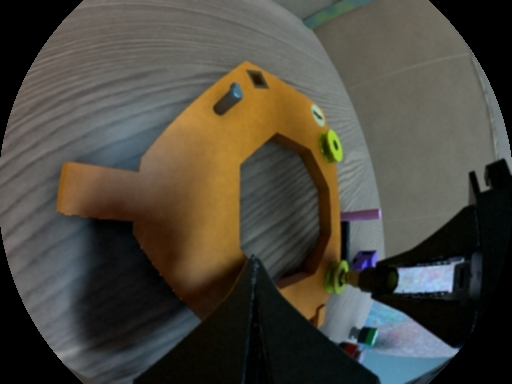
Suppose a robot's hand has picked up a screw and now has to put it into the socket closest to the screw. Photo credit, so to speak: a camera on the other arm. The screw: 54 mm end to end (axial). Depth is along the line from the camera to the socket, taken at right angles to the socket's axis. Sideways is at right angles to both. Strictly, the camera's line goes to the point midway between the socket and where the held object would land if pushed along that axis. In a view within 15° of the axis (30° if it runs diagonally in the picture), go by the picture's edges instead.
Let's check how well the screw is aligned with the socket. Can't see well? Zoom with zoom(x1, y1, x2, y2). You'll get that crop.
zoom(320, 230, 420, 330)
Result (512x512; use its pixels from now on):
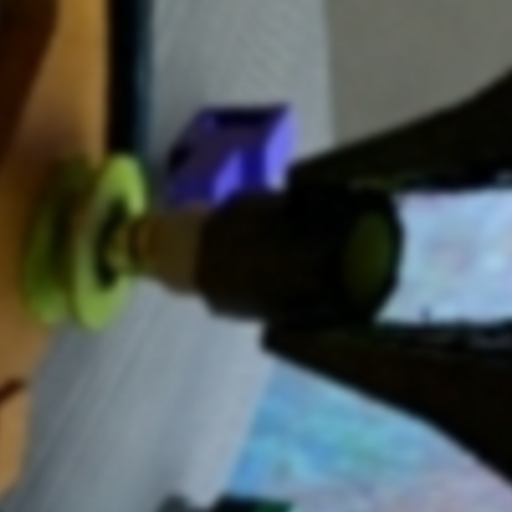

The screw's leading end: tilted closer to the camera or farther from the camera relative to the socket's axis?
Farther

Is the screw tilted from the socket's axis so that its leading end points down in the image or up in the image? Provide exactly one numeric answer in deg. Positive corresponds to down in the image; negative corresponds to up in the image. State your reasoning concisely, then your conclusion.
Leading end at [126, 243]
50 mm back along its center line: [348, 258]
If it were straight, that would be at [397, 260]
The difference has a component of 0.3 px up in the image
At about 6.62 px/mm, that's 0.3 / 6.62 = 0.0 mm
Its tail end leans asin(0.0 / 50) = 0° that way
Answer: 0
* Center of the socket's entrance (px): [114, 243]
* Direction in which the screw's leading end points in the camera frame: [-0.23, 0.32, 0.92]
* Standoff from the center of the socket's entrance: 4.6 mm
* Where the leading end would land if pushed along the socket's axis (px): [104, 241]
